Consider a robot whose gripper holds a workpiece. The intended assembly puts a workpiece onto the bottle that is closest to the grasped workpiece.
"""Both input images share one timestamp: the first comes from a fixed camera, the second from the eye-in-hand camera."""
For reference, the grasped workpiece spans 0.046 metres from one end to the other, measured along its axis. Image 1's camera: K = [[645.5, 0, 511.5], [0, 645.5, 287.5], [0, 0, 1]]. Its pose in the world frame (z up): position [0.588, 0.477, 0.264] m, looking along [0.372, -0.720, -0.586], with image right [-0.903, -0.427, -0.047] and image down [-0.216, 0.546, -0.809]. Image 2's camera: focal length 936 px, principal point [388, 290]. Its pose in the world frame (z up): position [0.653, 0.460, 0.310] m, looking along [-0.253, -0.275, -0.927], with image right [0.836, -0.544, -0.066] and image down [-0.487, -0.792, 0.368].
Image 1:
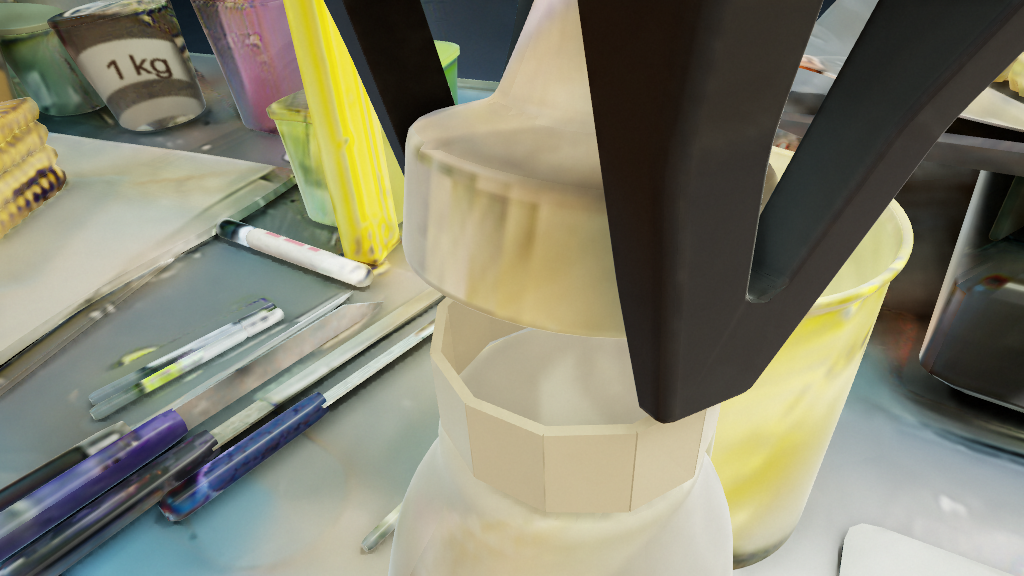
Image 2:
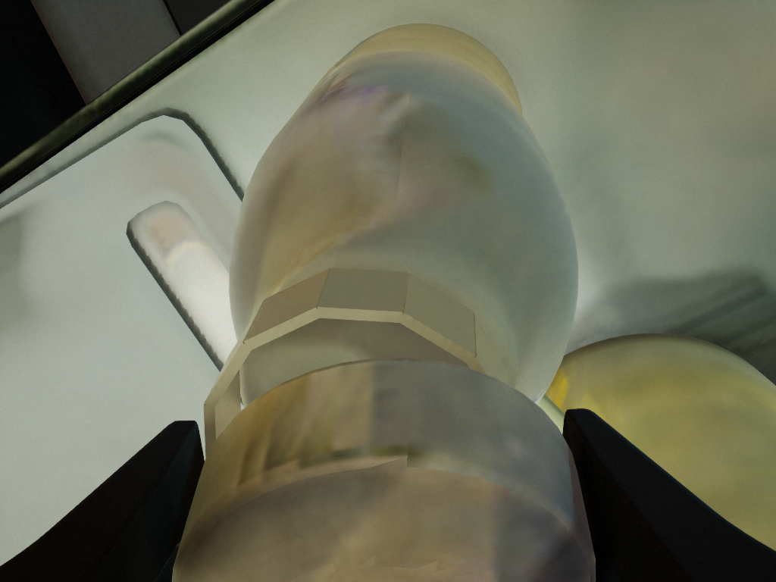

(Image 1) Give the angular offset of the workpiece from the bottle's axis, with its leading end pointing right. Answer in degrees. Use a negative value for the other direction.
-4.9

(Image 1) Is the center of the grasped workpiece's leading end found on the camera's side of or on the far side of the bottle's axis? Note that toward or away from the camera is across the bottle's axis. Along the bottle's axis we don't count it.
far side

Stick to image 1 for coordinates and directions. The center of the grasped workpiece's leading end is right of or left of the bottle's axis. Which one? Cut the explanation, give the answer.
left

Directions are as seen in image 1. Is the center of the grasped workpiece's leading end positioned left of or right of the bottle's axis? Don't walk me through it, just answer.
left

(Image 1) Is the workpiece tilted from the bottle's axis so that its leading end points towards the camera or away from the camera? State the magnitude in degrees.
towards, 10.3°

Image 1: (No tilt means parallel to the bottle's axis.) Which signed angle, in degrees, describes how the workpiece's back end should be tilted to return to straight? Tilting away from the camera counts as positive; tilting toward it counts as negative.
-10.3°

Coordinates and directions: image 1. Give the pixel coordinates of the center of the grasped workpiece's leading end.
[570, 262]

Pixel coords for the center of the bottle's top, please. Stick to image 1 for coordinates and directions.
[576, 324]

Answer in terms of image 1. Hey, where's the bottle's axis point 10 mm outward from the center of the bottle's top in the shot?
[577, 260]

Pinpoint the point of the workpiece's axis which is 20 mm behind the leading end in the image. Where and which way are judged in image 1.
[585, 107]

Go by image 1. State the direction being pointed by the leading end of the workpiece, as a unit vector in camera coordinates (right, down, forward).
[-0.05, 0.90, 0.44]

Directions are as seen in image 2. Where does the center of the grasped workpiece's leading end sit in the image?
[387, 495]

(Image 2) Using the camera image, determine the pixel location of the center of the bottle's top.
[356, 449]

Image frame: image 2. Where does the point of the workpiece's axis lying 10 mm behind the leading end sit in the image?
[390, 560]

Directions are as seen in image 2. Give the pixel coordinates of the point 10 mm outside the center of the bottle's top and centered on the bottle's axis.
[347, 495]

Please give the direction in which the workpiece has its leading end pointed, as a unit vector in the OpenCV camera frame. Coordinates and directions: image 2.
[-0.03, -0.52, 0.85]

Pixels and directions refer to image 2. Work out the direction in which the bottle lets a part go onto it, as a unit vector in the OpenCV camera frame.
[0.07, -0.37, 0.93]

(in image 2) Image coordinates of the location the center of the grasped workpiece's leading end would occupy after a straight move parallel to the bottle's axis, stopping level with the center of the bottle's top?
[391, 465]

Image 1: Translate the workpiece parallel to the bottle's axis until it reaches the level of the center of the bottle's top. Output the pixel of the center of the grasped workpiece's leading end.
[570, 302]

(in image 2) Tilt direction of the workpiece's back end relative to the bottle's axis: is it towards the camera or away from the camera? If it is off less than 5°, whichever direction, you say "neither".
away

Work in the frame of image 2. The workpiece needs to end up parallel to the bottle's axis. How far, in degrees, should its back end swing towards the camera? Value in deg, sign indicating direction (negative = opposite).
9.3
